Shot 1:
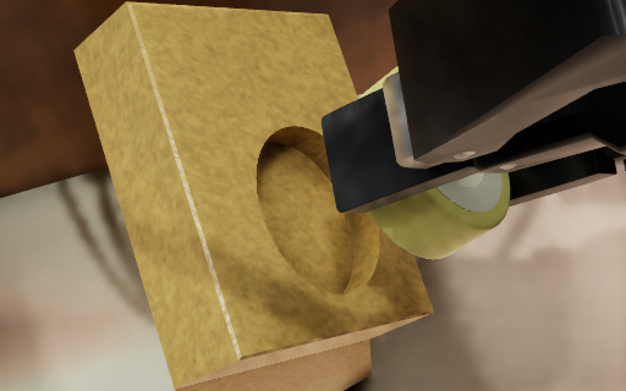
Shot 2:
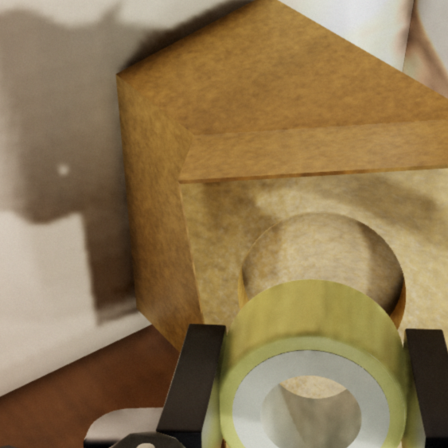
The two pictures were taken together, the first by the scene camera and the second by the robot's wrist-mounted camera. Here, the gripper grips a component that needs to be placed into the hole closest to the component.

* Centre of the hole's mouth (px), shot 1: [320, 208]
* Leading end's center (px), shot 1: [402, 177]
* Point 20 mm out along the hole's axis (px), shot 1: [376, 177]
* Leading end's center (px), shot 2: [314, 359]
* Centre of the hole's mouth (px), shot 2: [321, 296]
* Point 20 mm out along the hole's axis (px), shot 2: [319, 349]
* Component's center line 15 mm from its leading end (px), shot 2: [312, 413]
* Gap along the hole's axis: 27 mm
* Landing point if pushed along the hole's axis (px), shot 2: [318, 286]
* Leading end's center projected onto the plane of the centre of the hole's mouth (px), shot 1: [325, 219]

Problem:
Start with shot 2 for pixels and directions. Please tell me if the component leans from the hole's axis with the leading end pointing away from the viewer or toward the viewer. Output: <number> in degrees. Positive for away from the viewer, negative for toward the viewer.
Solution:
-5

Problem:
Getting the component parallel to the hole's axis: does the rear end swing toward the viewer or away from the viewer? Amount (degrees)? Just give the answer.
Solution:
Toward, 5 degrees

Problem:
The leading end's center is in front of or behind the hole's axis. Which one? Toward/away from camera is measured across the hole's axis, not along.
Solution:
In front

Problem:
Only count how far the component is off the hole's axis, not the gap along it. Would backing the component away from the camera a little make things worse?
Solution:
No

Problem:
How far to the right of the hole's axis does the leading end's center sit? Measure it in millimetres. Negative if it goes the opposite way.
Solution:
-1

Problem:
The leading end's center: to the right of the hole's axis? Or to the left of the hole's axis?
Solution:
Left
